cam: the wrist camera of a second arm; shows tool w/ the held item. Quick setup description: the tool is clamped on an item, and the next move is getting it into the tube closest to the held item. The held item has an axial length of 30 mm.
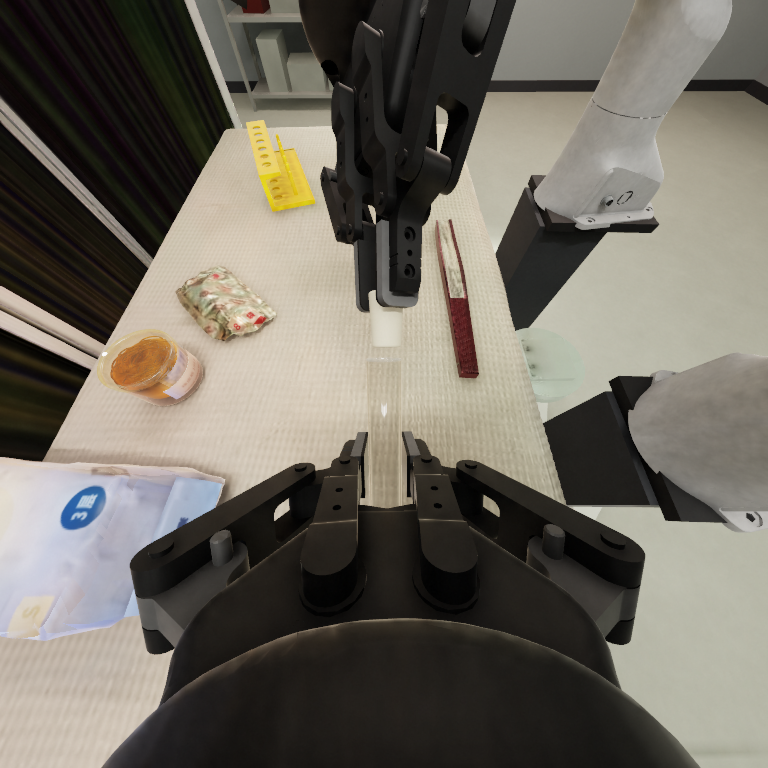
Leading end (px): [386, 347]
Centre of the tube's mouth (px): [383, 358]
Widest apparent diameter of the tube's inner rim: 31 px
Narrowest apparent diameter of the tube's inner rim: 2 px
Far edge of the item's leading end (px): [386, 347]
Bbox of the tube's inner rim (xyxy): [368, 357, 399, 359]
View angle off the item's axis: 89°
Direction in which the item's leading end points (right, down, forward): [0.02, 0.99, 0.16]
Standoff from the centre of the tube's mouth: 6.2 mm
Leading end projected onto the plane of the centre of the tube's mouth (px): [386, 358]
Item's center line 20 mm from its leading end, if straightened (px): [386, 311]
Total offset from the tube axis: 2.0 mm
